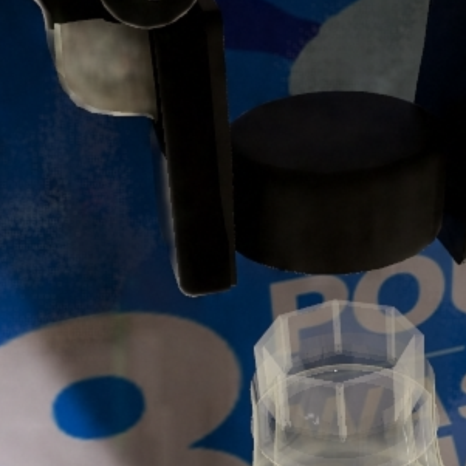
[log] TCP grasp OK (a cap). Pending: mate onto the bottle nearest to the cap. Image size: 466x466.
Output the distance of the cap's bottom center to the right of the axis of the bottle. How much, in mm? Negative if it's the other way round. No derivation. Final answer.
-0.3

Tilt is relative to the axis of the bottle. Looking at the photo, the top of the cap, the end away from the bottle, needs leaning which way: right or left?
left

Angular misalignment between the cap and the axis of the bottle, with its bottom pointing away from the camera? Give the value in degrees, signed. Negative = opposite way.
2

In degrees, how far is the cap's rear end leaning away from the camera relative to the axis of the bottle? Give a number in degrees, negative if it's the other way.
-2

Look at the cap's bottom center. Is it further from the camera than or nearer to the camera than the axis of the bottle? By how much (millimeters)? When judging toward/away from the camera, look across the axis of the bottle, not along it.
0.2 mm further

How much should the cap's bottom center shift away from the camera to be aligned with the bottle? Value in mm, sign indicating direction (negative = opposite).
-0.2

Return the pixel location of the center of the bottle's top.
(336, 340)

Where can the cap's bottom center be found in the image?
(328, 219)

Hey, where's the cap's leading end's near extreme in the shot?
(330, 276)

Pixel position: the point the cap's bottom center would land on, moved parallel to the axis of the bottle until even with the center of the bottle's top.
(334, 339)
